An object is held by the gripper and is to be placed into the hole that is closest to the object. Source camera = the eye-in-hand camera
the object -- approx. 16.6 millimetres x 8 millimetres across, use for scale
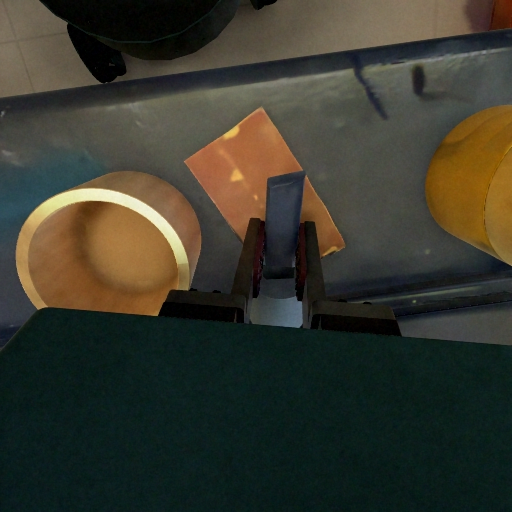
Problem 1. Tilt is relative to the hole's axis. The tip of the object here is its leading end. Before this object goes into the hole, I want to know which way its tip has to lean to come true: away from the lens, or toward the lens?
Away from the lens
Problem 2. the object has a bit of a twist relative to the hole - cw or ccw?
cw
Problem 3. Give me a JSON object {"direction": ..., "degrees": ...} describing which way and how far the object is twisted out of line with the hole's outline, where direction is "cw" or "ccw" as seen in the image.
{"direction": "cw", "degrees": 8}
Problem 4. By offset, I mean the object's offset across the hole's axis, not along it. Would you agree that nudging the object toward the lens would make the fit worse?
No
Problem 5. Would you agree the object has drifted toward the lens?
No
